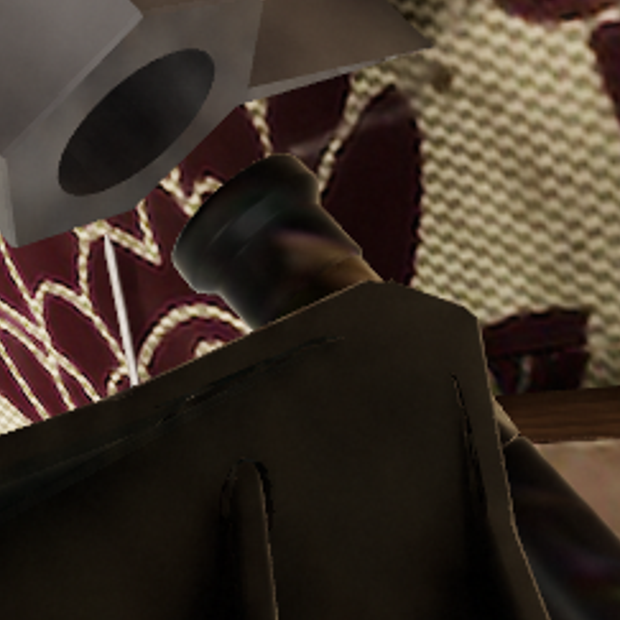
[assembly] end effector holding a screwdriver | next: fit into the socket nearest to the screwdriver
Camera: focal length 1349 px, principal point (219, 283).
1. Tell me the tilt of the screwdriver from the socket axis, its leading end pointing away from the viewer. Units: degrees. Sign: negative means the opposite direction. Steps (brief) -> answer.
If it were straight, the screwdriver would be seen about 72° from end-on
It's seen about 72° from end-on
Its back end leans 72 - 72 = 0°
So: 0

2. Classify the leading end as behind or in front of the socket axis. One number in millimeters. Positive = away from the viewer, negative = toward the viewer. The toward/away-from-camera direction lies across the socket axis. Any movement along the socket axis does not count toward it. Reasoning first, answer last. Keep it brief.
Leading end at (232, 209), socket at (137, 124)
Gap along the axis ≈ 13.0 mm
Pushed straight in, it lands at (158, 127)
Its miss has a component of 15.5 px away from the viewer
Scale that way ≈ 3.65 px/mm
Offset = 15.5 / 3.65 = 4.2 mm
So: 4.2

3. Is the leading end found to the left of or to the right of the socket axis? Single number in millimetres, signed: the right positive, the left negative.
1.5
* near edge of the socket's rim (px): (108, 92)
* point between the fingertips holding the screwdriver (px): (311, 331)
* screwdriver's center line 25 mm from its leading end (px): (387, 379)
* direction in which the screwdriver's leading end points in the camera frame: [-0.64, -0.72, 0.28]
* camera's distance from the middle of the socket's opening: 14.7 cm
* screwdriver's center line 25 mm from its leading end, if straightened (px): (387, 379)
